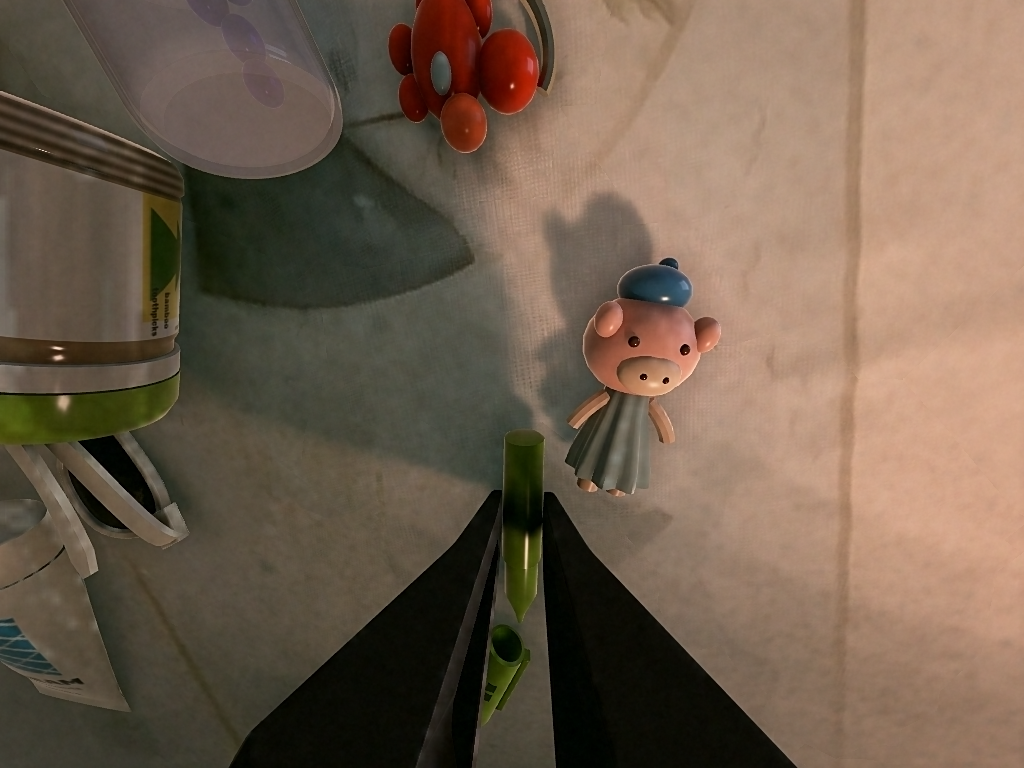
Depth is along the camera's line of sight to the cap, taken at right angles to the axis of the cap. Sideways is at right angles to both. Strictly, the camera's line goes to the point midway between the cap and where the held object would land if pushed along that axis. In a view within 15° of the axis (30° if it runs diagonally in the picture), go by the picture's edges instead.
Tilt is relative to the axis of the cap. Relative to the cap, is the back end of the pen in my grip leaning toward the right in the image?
No

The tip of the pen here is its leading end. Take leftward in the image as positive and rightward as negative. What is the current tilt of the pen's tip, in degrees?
-20°
